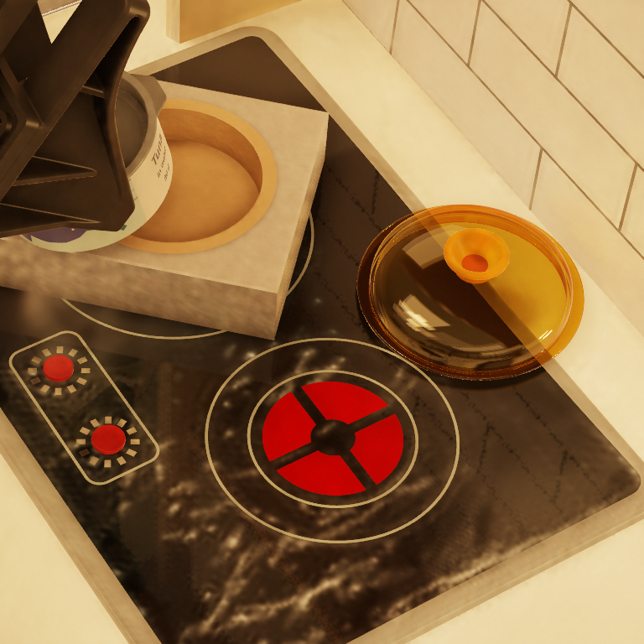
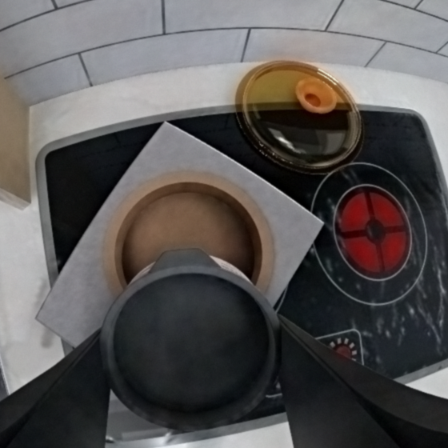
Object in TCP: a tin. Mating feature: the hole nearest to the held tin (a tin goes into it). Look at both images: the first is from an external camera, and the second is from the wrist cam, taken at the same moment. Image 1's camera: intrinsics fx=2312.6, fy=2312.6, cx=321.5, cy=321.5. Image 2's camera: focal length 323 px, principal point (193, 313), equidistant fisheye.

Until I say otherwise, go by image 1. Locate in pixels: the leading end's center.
(86, 180)
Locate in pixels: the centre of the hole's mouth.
(171, 173)
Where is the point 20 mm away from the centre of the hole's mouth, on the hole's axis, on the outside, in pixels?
(172, 136)
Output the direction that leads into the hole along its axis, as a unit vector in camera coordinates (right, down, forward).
[-0.06, 0.63, 0.77]
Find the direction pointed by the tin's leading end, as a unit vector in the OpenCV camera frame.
[0.17, 0.56, 0.81]
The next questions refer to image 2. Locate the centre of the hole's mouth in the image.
(188, 253)
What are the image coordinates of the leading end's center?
(190, 328)
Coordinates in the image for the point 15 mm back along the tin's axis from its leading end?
(191, 342)
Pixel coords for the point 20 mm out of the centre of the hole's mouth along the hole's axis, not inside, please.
(188, 247)
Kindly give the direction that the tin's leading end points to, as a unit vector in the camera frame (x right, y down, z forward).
[-0.02, -0.32, 0.95]
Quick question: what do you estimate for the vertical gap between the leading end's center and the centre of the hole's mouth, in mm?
8.6
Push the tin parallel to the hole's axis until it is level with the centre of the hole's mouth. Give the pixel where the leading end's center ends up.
(190, 326)
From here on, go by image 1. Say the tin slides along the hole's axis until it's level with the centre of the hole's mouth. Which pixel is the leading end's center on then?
(86, 196)
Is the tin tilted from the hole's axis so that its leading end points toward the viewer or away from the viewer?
Away
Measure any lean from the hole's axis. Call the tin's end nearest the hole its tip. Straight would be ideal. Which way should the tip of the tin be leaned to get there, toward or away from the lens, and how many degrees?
Toward the lens, 4.3°
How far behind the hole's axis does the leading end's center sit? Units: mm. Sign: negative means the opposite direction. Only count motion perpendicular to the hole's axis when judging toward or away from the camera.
-11.4
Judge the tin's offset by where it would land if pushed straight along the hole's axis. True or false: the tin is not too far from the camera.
True
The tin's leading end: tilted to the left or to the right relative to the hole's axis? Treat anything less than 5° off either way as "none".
Right
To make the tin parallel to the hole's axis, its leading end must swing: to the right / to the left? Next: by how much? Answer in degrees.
13.7° left
